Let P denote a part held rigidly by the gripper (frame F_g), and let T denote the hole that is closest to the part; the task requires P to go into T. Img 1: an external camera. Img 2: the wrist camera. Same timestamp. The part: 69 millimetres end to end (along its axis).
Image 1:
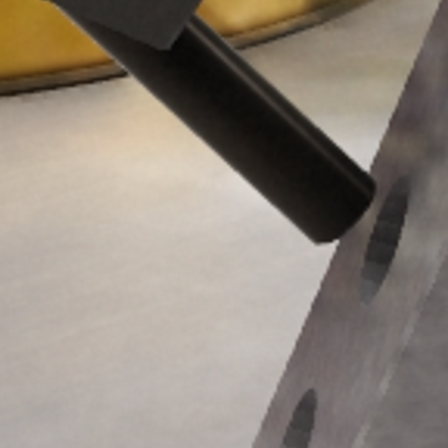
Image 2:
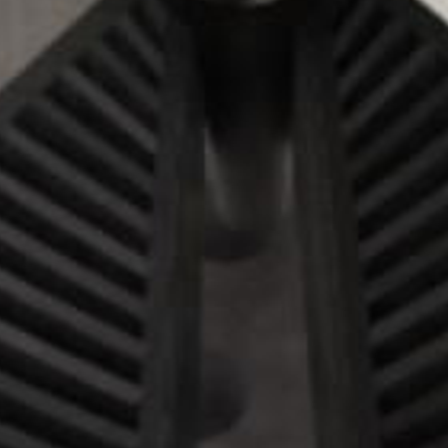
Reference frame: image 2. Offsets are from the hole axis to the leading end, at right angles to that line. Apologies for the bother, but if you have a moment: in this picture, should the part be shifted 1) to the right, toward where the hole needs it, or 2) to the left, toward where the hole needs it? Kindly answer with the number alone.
2
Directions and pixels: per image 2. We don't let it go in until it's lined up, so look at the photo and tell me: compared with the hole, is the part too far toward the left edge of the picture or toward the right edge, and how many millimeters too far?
Toward the right edge, 3 mm
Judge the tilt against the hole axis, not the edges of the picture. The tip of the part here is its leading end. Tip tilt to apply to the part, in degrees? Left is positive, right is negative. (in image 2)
+2°
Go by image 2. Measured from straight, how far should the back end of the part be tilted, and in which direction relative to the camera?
25°, away from the camera
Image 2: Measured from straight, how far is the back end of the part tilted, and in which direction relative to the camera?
25°, toward the camera
